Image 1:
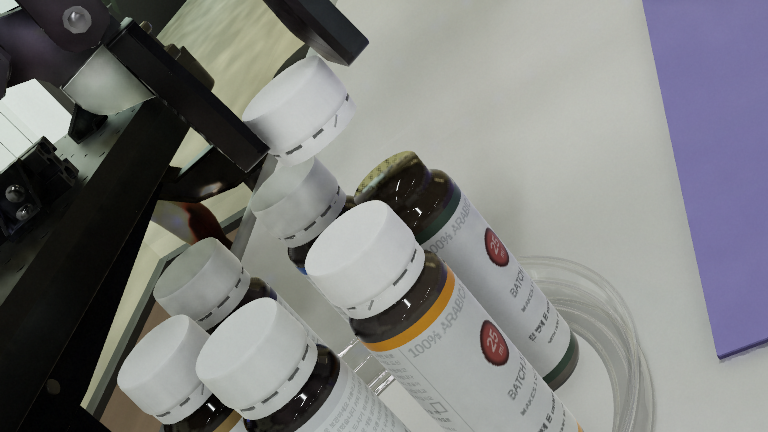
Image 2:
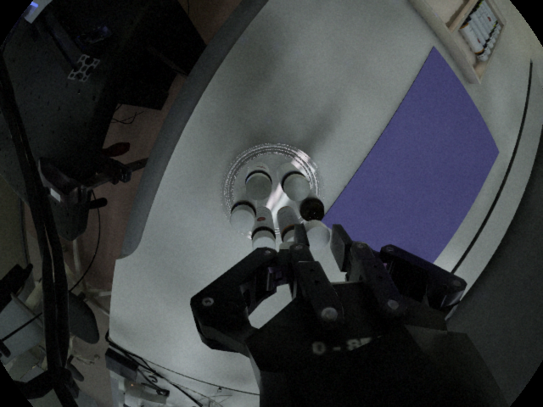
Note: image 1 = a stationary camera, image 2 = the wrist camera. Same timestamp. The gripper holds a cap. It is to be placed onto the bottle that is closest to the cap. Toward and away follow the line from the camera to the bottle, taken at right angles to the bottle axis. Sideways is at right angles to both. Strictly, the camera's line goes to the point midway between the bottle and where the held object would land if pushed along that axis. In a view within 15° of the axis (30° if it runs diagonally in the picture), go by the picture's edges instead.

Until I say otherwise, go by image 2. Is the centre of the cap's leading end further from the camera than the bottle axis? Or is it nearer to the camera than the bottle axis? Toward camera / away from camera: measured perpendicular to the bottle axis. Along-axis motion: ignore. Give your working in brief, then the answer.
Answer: Image 2: leading end at [313, 231], bottle at [314, 213]
Image 1: leading end at [319, 134], bottle at [384, 177]
Let g be the gap along the axis, d the offset away from image 2's camera, and s the offset to the right in image 2
s ≈ -8.7 mm
In image 2 it looks 11.4 mm out along the axis: 0.44 g + 0.9 d + 0.05 s = 11.4
In image 1 it looks 16.3 mm out along the axis: 0.93 g - 0.29 d + 0.23 s = 16.3
Solving: g = 20.6 mm, d = 3.1 mm
Final answer: further

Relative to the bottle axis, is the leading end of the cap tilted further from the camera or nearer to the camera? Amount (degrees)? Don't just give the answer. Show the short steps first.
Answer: Leading end at [313, 231]
10 mm back along its center line: [316, 236]
If it were straight, that would be at [316, 236]
The difference has a component of 0.2 px nearer to the camera
At about 1.07 px/mm, that's 0.2 / 1.07 = 0.2 mm
Its tail end leans asin(0.2 / 10) = 1° that way, so its leading end points further from the camera
Final answer: 1° further

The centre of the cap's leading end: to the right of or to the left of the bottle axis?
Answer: left
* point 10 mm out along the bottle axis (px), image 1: [358, 146]
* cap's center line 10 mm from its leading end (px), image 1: [289, 99]
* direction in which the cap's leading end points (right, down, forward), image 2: [-0.06, -0.30, 0.95]
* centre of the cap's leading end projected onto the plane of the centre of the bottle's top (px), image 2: [308, 221]
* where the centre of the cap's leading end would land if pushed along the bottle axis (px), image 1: [376, 201]
